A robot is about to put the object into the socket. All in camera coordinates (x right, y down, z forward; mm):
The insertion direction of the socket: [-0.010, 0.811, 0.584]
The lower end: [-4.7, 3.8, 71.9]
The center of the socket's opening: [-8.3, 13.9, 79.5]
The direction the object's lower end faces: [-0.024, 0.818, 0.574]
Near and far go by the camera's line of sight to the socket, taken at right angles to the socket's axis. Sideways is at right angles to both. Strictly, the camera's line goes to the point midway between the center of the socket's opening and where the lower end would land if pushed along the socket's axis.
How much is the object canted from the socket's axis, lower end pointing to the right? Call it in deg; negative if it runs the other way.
-1
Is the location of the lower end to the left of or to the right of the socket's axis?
Right
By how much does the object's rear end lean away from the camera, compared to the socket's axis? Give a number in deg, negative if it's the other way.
1
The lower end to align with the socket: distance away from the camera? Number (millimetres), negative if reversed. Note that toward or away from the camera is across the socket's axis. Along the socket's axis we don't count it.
0.6
